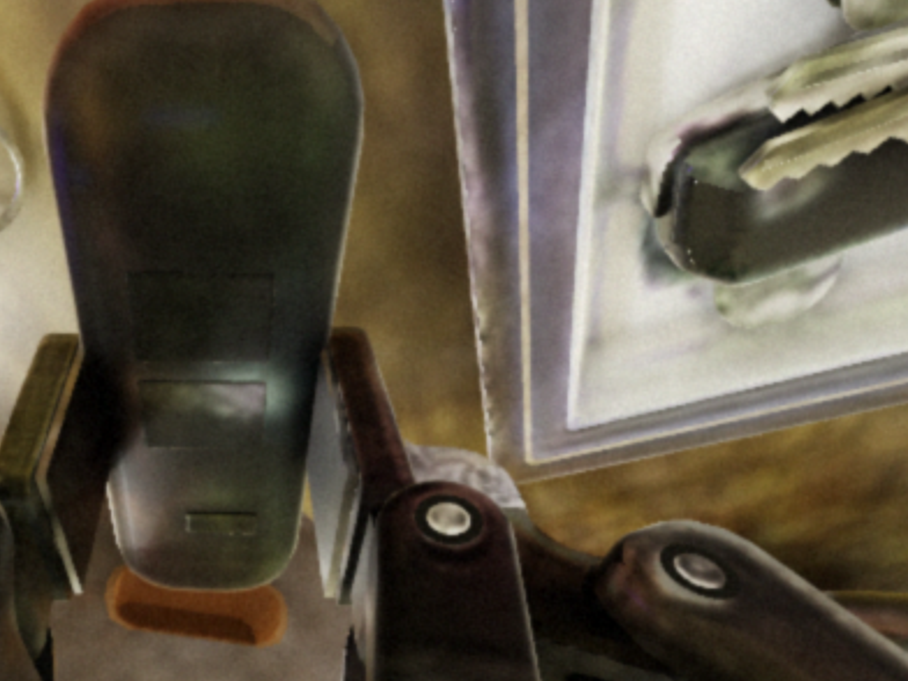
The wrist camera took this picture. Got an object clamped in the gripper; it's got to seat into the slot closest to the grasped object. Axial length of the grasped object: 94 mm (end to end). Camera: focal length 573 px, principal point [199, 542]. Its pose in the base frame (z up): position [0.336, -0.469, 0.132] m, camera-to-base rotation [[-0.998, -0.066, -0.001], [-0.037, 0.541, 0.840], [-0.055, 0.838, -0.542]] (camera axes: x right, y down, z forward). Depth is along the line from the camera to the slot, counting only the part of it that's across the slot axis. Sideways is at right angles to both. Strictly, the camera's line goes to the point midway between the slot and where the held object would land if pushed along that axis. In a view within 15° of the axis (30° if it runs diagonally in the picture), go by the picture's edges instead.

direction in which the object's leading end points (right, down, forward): [0.02, 0.67, 0.74]
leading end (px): [207, 577]
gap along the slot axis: 8.3 mm
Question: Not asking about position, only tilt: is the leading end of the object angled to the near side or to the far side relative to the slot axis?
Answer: near side
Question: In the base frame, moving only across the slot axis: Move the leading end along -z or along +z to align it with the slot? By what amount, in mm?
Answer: +z, 2.4 mm
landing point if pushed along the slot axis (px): [199, 594]
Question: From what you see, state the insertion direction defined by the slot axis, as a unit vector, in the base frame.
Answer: [0.17, 0.99, 0.00]
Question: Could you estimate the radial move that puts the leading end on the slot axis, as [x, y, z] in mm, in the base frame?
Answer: [0.0, 0.0, 2.4]
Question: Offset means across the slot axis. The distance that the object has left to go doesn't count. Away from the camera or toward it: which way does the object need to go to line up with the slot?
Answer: toward
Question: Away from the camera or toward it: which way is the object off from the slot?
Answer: away
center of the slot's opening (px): [198, 604]
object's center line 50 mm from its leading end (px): [204, 374]
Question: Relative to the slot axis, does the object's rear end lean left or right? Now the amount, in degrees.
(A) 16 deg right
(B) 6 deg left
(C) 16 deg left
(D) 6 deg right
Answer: C
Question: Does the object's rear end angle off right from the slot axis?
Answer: no
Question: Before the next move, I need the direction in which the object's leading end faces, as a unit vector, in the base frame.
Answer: [-0.07, 0.98, 0.16]
